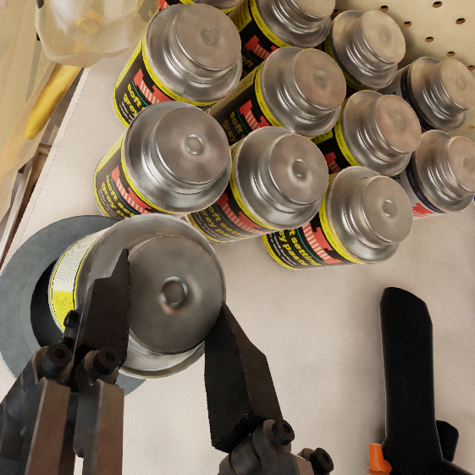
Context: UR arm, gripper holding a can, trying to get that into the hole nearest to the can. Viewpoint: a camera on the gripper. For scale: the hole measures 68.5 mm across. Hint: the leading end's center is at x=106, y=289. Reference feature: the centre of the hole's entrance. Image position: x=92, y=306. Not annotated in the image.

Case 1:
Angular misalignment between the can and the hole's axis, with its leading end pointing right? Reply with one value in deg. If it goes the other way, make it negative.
-1
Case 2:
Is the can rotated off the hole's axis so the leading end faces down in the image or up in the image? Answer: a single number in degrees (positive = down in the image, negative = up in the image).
-2
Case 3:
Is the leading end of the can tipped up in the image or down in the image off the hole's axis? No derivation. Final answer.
Up
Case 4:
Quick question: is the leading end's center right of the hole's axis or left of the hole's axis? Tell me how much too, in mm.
7.3 mm right
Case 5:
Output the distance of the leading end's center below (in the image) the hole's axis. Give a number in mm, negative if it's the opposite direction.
-9.6
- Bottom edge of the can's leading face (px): x=103, y=350
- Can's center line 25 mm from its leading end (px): x=119, y=289
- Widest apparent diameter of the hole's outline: 126 px
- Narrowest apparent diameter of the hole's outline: 116 px
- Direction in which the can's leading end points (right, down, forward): [-0.40, 0.21, 0.89]
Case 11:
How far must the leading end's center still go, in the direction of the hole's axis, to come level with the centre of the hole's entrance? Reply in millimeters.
Unclear when looking along the axis: about 0 to 17 mm. A look from the side would help.
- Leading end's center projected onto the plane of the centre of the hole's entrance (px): x=105, y=289
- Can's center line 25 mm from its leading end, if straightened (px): x=118, y=287
